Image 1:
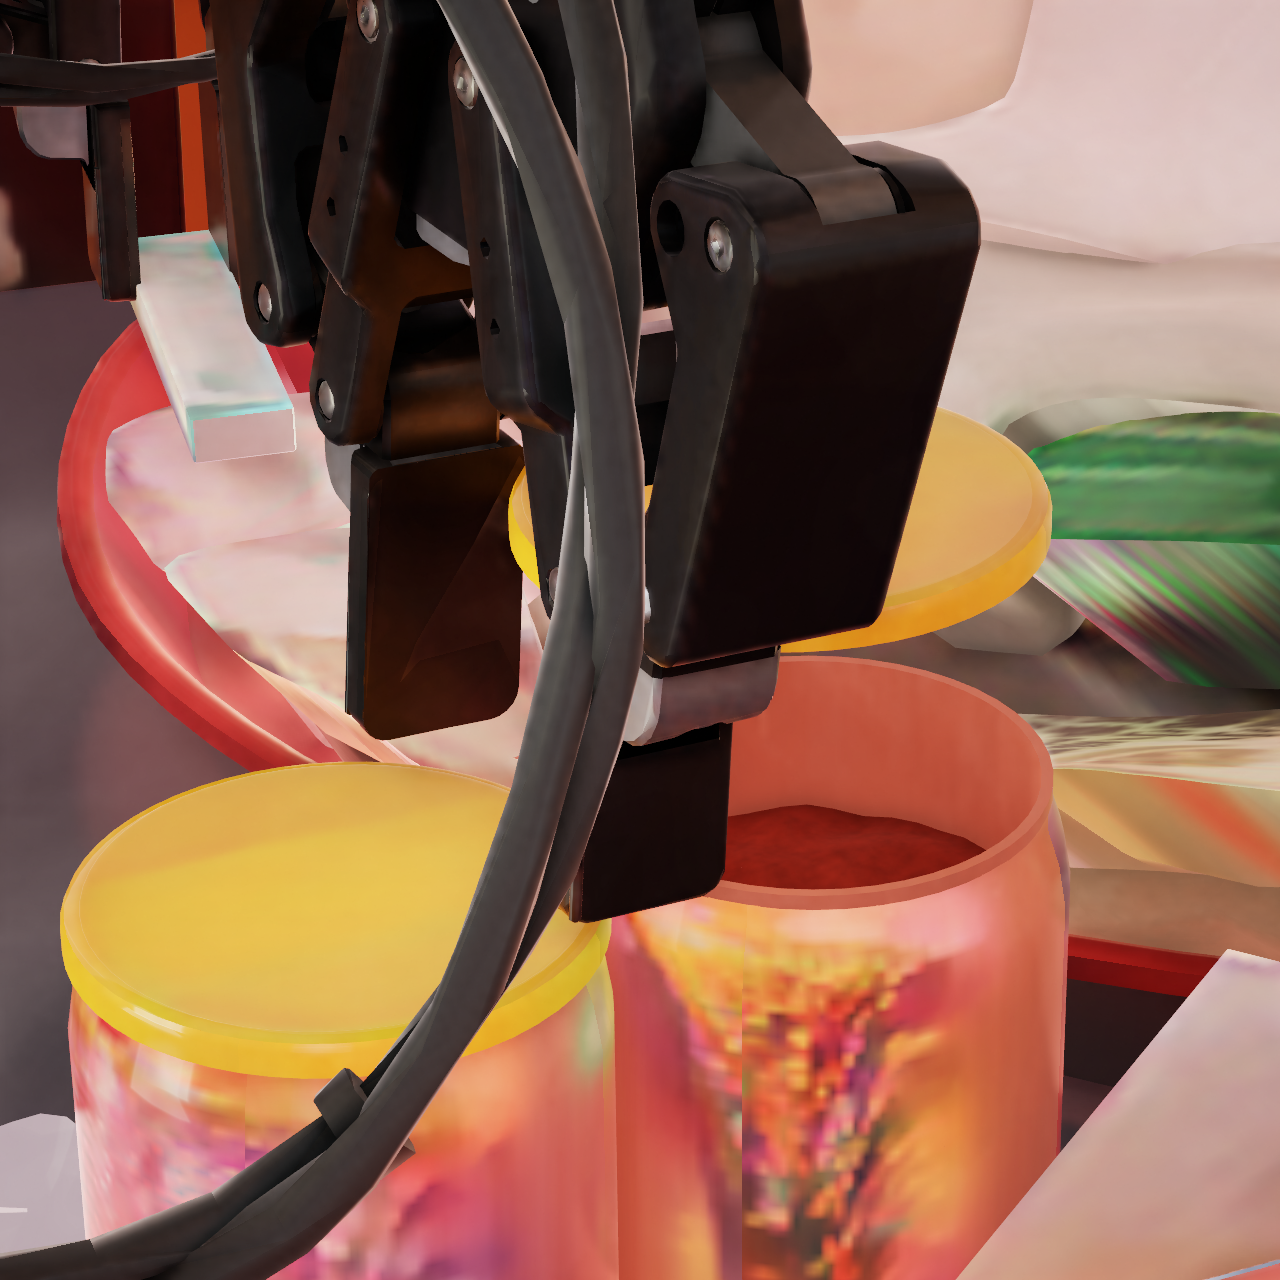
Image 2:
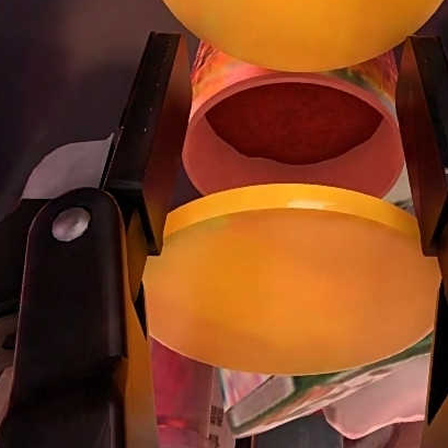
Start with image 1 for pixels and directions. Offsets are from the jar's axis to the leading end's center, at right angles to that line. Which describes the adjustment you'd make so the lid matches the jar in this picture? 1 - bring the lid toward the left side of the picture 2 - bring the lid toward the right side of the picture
2
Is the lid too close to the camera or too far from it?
Too close
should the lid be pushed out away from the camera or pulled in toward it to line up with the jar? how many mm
pushed out away from the camera, 3 mm
